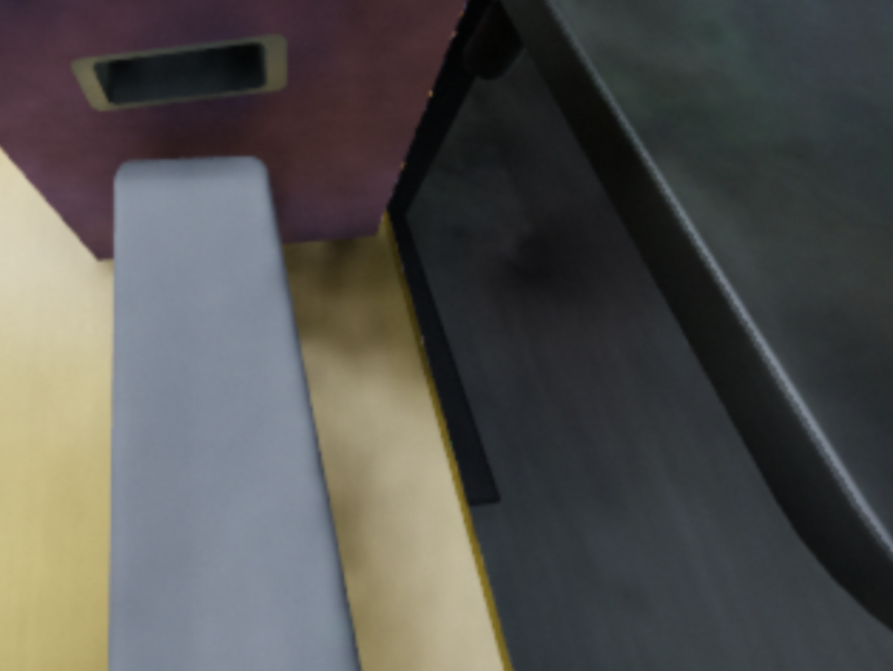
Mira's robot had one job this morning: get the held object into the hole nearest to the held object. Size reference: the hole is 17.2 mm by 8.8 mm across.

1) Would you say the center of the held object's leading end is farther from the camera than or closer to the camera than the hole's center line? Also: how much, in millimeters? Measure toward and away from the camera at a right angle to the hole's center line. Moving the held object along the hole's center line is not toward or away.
11.2 mm farther
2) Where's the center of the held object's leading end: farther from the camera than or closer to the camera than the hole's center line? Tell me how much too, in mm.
11.2 mm farther
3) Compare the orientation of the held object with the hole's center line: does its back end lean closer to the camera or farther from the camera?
Closer
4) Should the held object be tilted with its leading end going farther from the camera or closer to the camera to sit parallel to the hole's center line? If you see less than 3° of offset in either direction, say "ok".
Closer
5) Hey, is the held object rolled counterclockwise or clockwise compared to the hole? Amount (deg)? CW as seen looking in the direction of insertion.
2° clockwise
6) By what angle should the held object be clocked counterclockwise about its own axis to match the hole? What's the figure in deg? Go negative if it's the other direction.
2
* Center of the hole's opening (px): (182, 75)
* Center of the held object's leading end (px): (189, 171)
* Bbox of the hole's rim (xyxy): [90, 41, 267, 105]
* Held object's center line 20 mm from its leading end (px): (204, 369)
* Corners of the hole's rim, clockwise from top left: (90, 63), (265, 41), (267, 87), (109, 105)
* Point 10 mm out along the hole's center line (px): (189, 168)
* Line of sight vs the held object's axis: 58°
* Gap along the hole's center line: 5.6 mm
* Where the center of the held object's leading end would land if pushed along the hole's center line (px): (185, 125)
